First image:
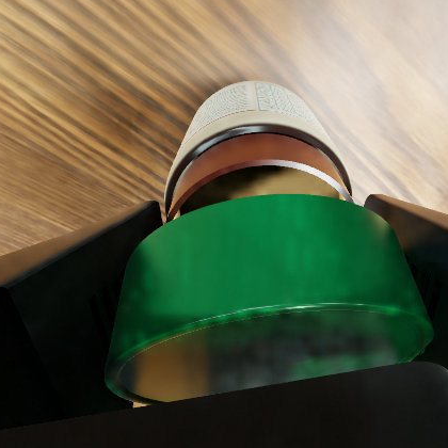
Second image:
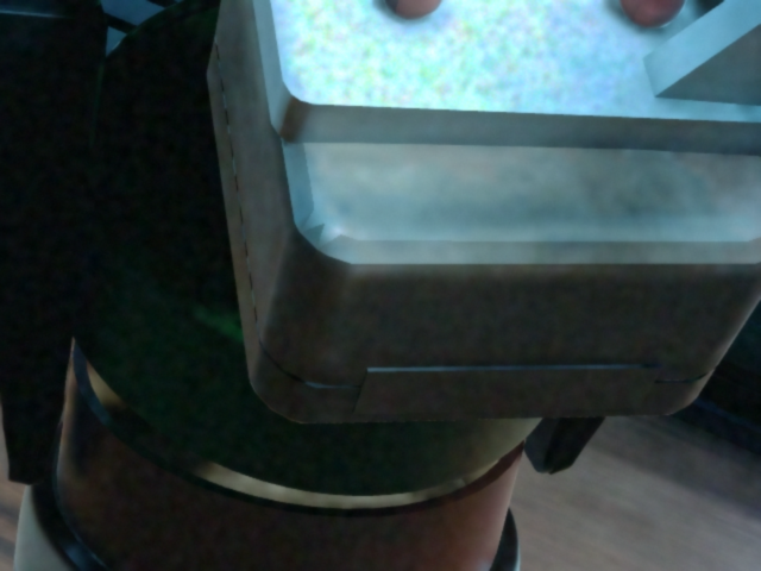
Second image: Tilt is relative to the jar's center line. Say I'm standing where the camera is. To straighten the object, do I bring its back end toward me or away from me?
Away
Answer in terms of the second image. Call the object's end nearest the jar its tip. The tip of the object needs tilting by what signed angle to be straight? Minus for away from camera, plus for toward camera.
+17°
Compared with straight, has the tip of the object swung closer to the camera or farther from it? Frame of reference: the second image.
farther
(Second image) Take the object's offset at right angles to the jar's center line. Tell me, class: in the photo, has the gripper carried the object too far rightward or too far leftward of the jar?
It has carried it too far leftward.
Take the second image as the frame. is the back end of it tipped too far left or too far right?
right
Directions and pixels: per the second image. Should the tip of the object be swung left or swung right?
It should be swung right.
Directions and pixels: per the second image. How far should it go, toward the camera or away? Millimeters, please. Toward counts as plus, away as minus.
+2.3 mm
